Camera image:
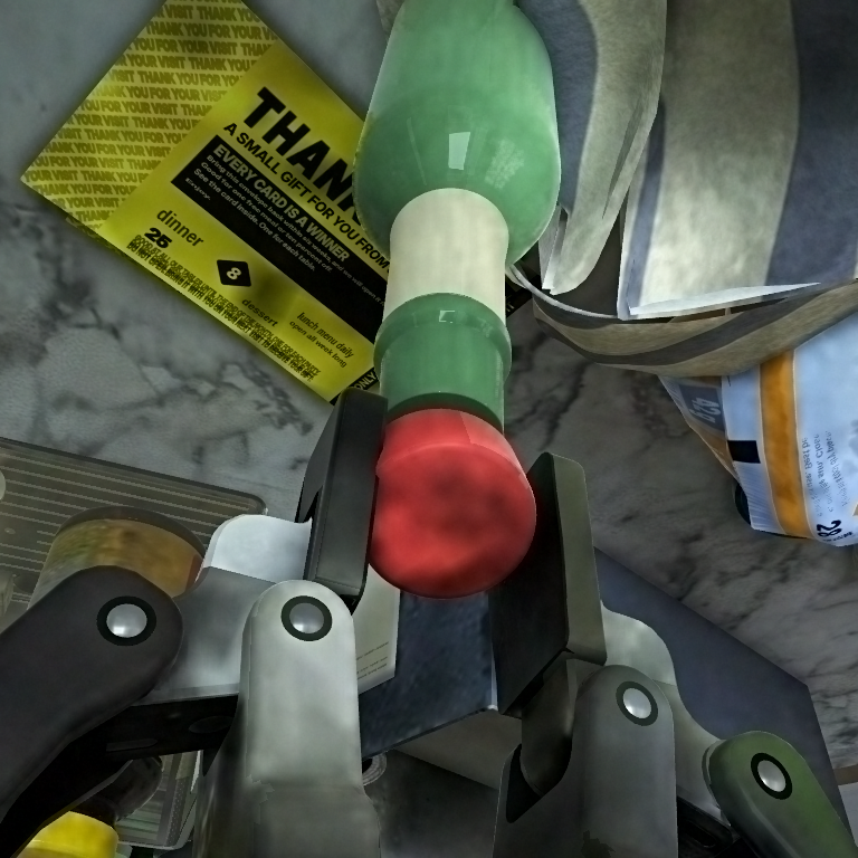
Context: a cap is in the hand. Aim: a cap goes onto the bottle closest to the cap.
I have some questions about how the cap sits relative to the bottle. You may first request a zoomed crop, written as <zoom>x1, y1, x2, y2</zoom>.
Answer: <zoom>290, 290, 560, 560</zoom>
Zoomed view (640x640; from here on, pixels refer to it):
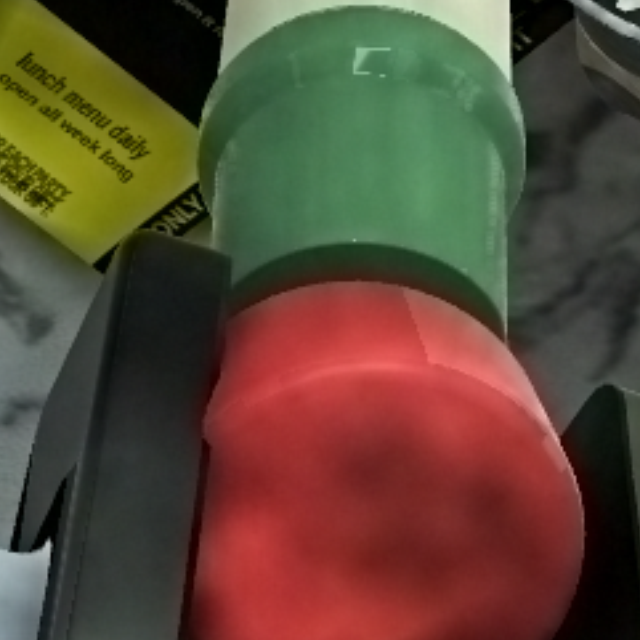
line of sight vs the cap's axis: 26°
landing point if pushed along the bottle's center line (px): (351, 349)
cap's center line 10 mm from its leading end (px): (367, 535)
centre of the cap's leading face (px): (350, 464)

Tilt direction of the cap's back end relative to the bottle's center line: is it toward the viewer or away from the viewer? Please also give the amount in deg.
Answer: toward, 25°

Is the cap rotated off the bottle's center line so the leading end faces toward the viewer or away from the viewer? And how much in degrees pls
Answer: away, 25°

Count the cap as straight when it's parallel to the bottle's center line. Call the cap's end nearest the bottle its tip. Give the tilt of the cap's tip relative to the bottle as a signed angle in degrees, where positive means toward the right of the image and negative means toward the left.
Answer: -6°

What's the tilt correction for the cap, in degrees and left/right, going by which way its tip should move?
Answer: 6° right
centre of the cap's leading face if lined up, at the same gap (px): (354, 467)
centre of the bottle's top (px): (356, 351)
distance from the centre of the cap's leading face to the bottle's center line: 0.4 mm
